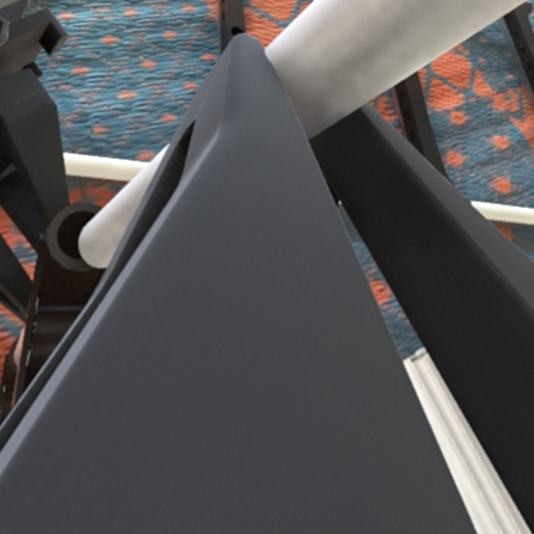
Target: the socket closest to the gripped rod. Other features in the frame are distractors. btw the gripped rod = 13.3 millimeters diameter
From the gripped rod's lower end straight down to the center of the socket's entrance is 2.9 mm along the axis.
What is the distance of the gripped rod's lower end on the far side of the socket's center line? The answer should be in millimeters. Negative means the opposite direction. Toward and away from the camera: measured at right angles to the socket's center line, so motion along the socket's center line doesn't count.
-0.6
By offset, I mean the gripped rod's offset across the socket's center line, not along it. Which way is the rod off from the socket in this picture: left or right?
right
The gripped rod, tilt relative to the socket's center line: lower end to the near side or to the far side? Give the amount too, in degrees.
far side, 5 degrees
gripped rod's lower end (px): [103, 242]
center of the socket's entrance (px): [82, 234]
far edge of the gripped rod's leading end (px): [114, 219]
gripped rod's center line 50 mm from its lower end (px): [162, 194]
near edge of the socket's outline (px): [70, 257]
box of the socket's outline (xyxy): [57, 211, 105, 259]
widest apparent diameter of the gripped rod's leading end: 51 px
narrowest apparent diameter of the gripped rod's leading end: 47 px
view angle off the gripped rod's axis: 17 degrees
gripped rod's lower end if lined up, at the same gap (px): [83, 231]
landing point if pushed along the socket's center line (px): [101, 245]
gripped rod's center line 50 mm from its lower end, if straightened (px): [145, 164]
